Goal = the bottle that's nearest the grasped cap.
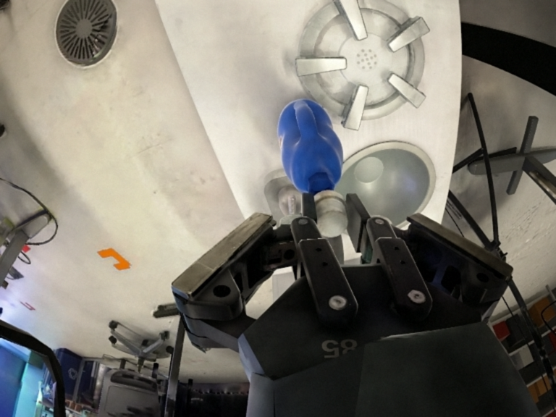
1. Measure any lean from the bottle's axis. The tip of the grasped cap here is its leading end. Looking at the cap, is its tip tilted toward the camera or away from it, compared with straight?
away

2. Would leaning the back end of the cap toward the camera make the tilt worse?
Yes
